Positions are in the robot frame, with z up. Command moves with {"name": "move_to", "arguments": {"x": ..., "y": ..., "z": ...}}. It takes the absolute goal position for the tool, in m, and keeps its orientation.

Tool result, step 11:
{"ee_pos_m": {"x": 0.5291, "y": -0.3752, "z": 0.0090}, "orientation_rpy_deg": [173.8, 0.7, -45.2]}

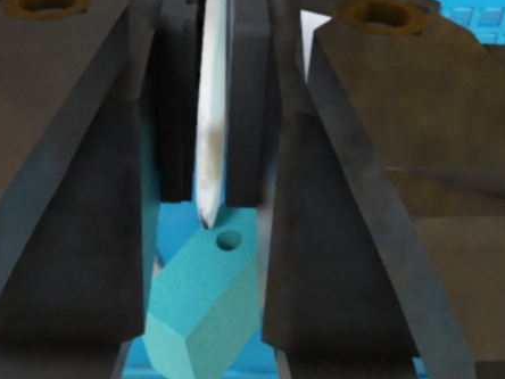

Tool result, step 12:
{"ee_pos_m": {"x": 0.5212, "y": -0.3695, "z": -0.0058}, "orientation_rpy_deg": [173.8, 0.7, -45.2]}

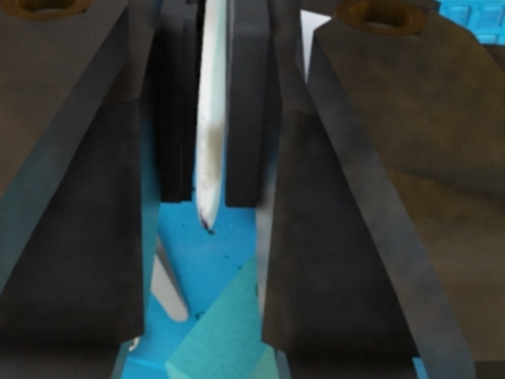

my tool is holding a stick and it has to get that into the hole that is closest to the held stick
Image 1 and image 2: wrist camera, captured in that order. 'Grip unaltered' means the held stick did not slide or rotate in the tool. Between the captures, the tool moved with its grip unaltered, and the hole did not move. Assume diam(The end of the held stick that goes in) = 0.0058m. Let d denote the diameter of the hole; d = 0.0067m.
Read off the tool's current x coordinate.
0.5212 m
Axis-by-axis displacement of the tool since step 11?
{"x": -0.0079, "y": 0.0057, "z": -0.0148}
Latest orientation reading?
[173.8, 0.7, -45.2]
